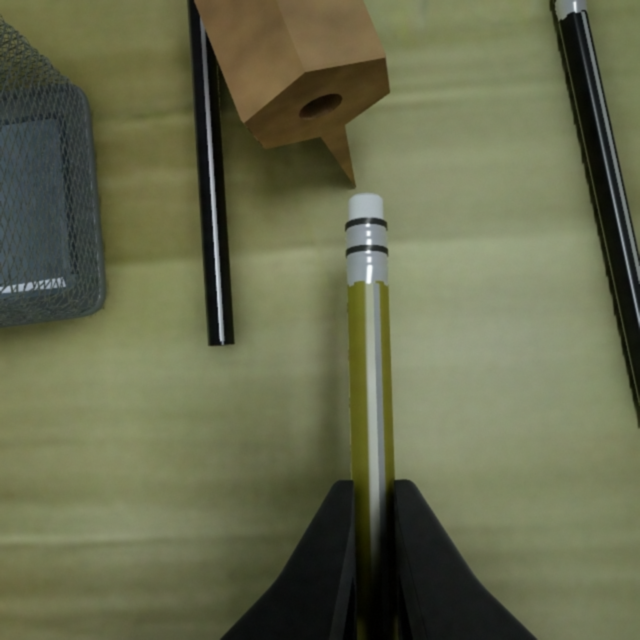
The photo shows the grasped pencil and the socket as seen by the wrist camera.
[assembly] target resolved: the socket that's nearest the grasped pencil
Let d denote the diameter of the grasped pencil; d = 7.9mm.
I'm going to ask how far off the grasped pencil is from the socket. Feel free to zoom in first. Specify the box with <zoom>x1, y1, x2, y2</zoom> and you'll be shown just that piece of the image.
<zoom>240, 0, 600, 360</zoom>
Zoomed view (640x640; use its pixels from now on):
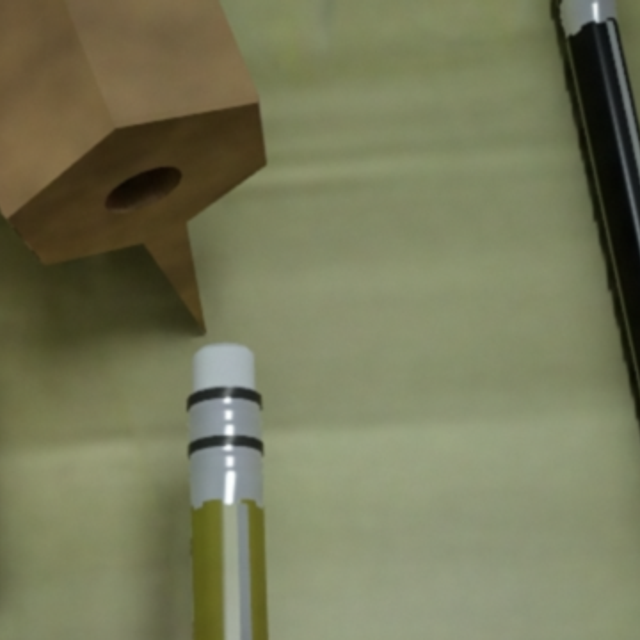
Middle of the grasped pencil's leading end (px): (223, 352)
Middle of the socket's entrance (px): (143, 190)
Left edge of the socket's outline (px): (104, 208)
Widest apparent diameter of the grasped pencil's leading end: 62 px
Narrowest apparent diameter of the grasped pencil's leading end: 23 px
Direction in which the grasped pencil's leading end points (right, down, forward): [-0.01, -0.98, 0.18]
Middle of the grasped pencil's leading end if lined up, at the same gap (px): (206, 346)
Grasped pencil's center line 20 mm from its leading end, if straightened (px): (293, 525)
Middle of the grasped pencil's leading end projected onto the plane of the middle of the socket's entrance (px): (162, 202)
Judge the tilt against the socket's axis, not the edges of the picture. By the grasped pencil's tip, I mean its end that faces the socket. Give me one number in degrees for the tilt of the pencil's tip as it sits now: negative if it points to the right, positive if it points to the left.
-19.4°
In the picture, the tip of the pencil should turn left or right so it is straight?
left
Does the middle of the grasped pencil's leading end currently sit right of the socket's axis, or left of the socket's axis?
Right
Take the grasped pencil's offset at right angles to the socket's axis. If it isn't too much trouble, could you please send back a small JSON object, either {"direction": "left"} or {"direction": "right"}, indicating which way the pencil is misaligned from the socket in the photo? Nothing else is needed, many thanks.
{"direction": "right"}
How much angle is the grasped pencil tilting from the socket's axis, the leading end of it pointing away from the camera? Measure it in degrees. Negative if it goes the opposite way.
8.7
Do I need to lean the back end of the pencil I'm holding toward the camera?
No.
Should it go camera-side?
Yes.
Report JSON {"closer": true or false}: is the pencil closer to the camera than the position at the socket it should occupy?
{"closer": false}
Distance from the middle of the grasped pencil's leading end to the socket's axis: 5.2 mm
